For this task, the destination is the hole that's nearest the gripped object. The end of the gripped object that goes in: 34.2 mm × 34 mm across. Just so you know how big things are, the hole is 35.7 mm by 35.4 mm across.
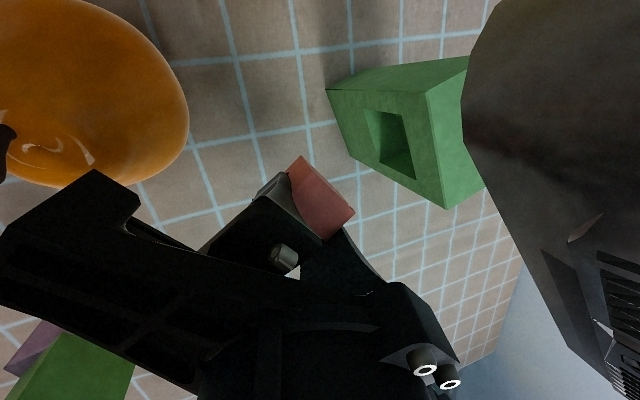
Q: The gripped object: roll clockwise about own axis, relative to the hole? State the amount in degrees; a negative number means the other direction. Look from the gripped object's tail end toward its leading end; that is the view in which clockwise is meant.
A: -4
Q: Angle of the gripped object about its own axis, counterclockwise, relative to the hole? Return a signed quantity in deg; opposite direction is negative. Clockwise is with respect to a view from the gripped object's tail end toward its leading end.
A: 4
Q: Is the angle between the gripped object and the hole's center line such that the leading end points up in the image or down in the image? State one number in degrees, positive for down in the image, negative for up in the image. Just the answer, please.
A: -15
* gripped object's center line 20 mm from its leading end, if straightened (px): (295, 199)
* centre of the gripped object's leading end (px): (327, 181)
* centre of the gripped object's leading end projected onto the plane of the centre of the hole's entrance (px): (384, 149)
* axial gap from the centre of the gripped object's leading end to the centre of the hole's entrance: 37.7 mm
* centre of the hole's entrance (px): (388, 142)
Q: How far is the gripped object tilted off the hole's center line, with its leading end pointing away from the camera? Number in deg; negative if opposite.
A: -12
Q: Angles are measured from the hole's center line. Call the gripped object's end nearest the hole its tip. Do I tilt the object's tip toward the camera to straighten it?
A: No.
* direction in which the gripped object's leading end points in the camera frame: [0.71, -0.69, -0.12]
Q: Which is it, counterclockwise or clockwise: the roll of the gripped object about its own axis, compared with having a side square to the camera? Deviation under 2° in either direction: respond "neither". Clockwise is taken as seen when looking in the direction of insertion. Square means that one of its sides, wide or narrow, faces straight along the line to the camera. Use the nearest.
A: clockwise
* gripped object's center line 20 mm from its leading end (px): (301, 206)
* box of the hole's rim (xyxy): [362, 108, 416, 180]
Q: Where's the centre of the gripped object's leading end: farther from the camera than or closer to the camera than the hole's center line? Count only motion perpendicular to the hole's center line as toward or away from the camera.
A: farther
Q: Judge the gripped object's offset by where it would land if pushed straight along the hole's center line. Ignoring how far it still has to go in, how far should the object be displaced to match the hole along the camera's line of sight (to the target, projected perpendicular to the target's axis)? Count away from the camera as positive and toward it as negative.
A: -8.8 mm
